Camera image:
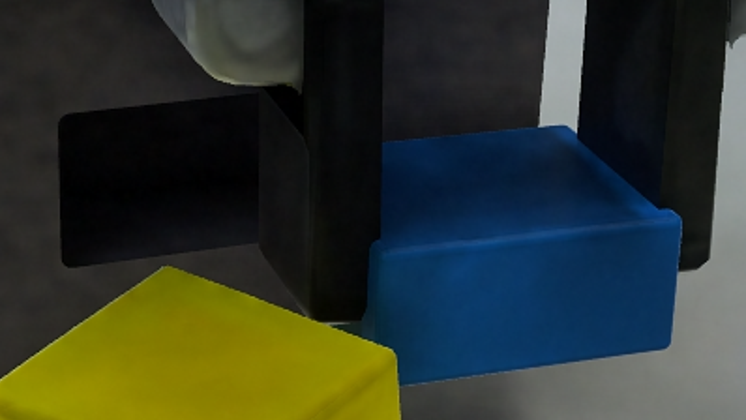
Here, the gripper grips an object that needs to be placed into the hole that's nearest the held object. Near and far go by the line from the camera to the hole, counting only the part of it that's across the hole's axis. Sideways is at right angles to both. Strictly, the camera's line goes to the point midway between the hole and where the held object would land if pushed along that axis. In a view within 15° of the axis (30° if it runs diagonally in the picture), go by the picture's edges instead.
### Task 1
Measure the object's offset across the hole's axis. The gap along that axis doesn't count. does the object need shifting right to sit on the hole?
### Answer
no
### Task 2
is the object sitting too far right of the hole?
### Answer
yes
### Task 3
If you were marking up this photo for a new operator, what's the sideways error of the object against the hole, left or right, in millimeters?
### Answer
Right, 17 mm
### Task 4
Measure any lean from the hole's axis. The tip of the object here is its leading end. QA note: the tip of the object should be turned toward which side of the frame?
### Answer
Right
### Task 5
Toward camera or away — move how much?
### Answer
13 mm toward the camera.
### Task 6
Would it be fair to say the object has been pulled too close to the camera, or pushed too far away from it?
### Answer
pushed
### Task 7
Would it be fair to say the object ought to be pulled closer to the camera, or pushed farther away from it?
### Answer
pulled
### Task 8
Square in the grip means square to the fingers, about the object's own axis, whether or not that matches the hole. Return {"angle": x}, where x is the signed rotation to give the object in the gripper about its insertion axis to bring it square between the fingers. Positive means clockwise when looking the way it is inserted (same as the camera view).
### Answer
{"angle": -2}
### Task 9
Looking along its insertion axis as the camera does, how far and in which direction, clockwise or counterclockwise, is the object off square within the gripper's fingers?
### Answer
It's 2° clockwise off square in the fingers.
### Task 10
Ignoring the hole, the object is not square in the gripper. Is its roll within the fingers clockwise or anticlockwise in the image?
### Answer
Clockwise
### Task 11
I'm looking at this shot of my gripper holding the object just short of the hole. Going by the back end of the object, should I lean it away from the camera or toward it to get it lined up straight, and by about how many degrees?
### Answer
Away from the camera, 3°
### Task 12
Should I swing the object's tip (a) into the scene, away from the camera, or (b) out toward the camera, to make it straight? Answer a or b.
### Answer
b
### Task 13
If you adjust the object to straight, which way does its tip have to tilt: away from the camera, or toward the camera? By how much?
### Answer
Toward the camera, 3 degrees
